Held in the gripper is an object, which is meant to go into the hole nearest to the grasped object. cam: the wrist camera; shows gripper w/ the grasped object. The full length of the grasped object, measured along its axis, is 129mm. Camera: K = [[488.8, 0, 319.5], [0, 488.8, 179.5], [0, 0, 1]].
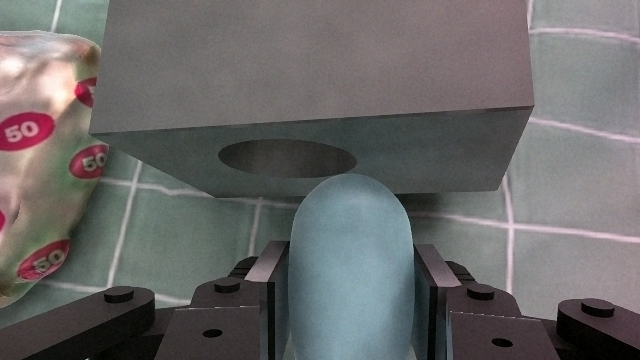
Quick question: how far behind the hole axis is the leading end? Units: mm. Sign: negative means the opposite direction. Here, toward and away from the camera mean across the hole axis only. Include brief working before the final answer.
Leading end at [350, 177], hole at [288, 161]
Gap along the axis ≈ 3.2 mm
Pushed straight in, it lands at [351, 165]
Its miss has a component of 2.3 px away from the viewer
Scale that way ≈ 1.06 px/mm
Offset = 2.3 / 1.06 = 2.2 mm
Final answer: 2.2

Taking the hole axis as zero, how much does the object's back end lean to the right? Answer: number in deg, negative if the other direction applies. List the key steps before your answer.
Leading end at [350, 177]
30 mm back along its center line: [351, 289]
If it were straight, that would be at [349, 290]
The difference has a component of 0.8 px to the right
At about 3.97 px/mm, that's 0.8 / 3.97 = 0.2 mm
Its back end leans asin(0.2 / 30) = 0° that way
Final answer: 0

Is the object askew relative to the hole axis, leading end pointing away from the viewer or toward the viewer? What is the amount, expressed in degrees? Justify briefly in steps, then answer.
If it were straight, the object would be seen about 75° from end-on
It's seen about 68° from end-on
Its back end leans 75 - 68 = 7° toward the viewer, so its leading end points away from the viewer
Final answer: 7 degrees away

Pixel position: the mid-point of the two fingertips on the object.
[350, 284]
